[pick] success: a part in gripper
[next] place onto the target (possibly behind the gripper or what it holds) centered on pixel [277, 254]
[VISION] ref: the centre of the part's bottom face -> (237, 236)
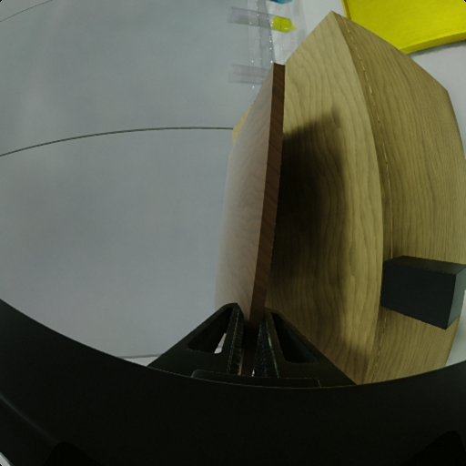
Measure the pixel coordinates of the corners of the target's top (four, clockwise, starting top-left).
(331, 9), (334, 462), (246, 344), (231, 131)

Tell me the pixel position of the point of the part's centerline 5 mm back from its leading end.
(229, 236)

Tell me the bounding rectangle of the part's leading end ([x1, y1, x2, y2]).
[218, 65, 285, 414]

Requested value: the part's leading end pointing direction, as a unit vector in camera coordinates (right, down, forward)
[0.99, 0.10, 0.14]

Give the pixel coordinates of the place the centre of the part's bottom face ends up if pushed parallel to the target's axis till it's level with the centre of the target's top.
(275, 233)

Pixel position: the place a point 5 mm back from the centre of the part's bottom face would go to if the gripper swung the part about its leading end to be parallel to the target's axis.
(230, 237)

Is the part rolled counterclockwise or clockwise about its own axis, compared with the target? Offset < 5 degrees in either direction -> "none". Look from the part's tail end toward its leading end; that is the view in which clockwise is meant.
none

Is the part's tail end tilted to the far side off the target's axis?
yes

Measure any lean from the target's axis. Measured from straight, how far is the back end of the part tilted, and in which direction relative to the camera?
6.1°, away from the camera

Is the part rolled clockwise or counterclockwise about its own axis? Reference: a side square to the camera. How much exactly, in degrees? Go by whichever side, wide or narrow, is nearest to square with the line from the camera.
clockwise, 4.1 degrees

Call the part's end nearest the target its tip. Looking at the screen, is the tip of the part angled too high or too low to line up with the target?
Too low

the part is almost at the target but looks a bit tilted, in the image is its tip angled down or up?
its tip is angled down.
